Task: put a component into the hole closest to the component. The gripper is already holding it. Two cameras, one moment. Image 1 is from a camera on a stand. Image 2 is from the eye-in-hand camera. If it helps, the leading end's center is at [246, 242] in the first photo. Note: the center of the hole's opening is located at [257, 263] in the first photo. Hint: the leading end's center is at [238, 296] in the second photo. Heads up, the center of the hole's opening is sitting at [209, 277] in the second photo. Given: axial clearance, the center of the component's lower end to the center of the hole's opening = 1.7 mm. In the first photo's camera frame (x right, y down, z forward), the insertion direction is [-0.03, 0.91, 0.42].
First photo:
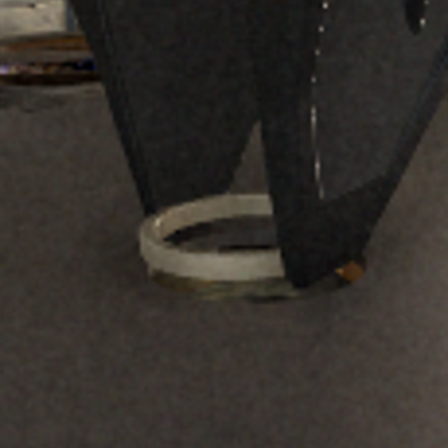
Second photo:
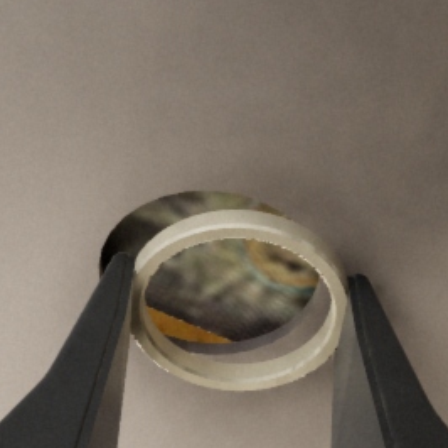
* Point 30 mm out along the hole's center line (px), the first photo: [255, 48]
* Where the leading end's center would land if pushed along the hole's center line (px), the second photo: [238, 287]
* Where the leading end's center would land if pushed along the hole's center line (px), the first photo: [246, 254]
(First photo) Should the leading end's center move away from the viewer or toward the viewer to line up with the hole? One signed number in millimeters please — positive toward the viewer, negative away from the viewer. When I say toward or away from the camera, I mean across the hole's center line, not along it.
4
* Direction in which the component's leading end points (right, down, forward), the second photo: [0.02, -0.54, 0.84]
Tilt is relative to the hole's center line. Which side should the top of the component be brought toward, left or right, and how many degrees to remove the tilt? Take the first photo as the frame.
Right, 2°
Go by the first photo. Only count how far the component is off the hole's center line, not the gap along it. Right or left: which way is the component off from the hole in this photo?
It's off to the left.
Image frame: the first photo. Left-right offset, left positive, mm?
2 mm
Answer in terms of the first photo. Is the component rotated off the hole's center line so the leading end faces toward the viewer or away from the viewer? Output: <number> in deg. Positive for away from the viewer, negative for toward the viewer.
1
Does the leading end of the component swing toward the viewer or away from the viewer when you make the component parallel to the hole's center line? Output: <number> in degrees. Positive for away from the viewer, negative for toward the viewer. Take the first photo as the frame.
-1
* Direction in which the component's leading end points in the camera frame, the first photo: [-0.01, 0.90, 0.43]
